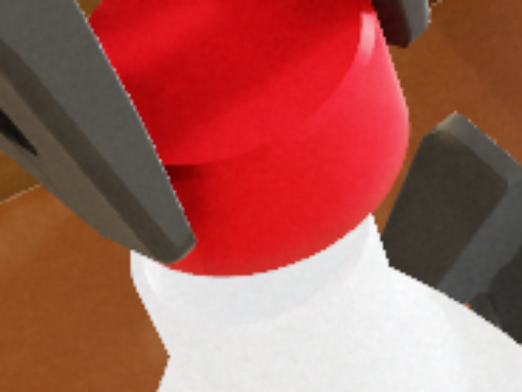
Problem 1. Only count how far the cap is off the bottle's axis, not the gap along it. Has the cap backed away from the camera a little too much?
Yes
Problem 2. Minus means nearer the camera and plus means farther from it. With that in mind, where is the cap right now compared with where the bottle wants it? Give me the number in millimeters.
+4.1 mm
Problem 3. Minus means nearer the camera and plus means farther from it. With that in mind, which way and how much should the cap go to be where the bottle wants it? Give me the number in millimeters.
-4.1 mm
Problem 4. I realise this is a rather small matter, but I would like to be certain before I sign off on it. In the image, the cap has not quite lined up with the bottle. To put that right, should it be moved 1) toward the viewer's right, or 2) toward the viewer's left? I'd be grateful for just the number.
2
